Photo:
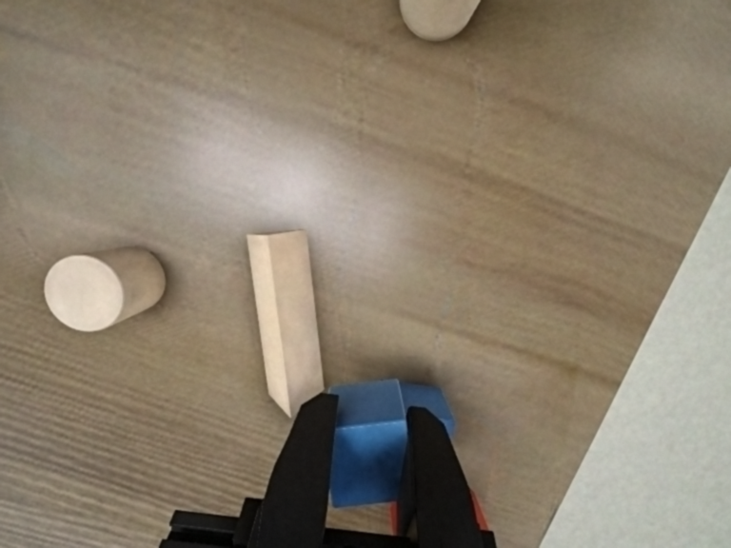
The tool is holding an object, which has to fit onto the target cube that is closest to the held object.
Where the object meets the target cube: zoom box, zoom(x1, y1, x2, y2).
zoom(220, 210, 530, 520)
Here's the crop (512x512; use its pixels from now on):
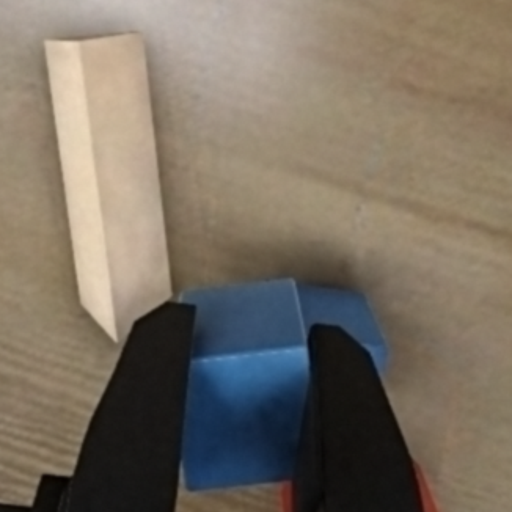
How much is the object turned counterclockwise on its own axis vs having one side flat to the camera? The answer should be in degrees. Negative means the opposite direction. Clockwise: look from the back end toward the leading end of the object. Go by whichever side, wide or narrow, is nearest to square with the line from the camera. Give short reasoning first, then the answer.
Across its leading end, its midline runs from x=187, y=345 to x=300, y=332
Square to the camera, that would run from x=187, y=339 to x=300, y=337
So it's rolled about 6° counterclockwise
Answer: 6
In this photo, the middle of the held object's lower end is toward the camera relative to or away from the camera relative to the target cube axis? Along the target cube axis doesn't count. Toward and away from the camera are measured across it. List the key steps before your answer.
Leading end at x=244, y=338, target cube at x=319, y=395
Gap along the axis ≈ 0.8 mm
Pushed straight on, it lands at x=244, y=336
Its miss has a component of 67.7 px toward the camera
Scale that way ≈ 3.77 px/mm
Offset = 67.7 / 3.77 = 18.0 mm
Answer: toward
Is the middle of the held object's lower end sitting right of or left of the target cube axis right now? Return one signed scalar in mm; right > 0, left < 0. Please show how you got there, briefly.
Leading end at x=244, y=338, target cube at x=319, y=395
Gap along the axis ≈ 0.8 mm
Pushed straight on, it lands at x=244, y=336
Its miss has a component of 67.4 px left
Scale that way ≈ 4.13 px/mm
Offset = 67.4 / 4.13 = 16.3 mm
Answer: -16.3
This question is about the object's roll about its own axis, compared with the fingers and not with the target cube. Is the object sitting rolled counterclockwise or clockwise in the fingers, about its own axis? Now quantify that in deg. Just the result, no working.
14 degrees counterclockwise
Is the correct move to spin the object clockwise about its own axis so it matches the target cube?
yes
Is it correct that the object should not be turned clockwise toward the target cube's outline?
No
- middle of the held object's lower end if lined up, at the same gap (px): x=320, y=397
